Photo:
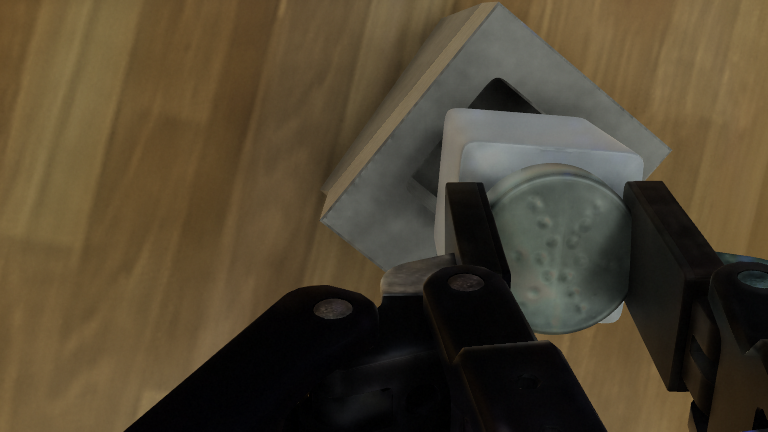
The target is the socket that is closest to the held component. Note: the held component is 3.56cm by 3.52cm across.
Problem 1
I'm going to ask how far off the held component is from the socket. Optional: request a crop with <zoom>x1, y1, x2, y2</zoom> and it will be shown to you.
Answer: <zoom>300, 0, 670, 370</zoom>
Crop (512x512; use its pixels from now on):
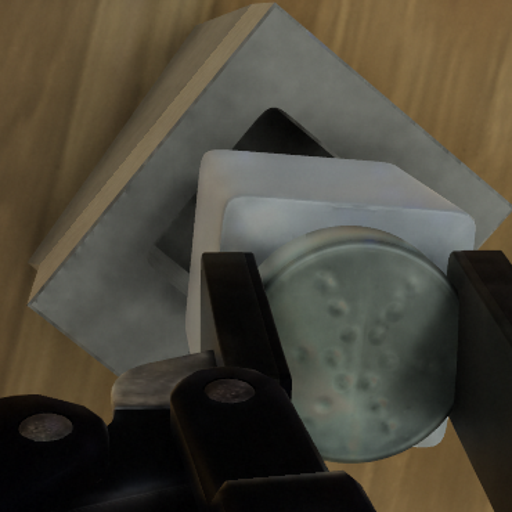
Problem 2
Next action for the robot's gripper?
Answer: Twist the held component 35 degrees clockwise, as seen from its back end. Then push it straight in.
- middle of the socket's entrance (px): [283, 245]
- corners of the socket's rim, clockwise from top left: [272, 100], [428, 231], [295, 383], [140, 259]
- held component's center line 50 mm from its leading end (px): [336, 324]
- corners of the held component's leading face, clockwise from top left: [201, 146], [401, 162], [375, 351], [183, 337]
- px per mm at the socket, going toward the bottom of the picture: 5.3
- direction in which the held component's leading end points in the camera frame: [0.00, -0.24, 0.97]
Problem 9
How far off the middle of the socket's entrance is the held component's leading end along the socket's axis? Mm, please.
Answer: Unclear when looking along the axis: probably 0 to 18 mm. A side view would settle it.
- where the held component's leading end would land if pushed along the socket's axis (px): [284, 243]
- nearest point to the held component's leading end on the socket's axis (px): [289, 252]
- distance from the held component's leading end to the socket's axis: 0 mm
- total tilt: 1 degree
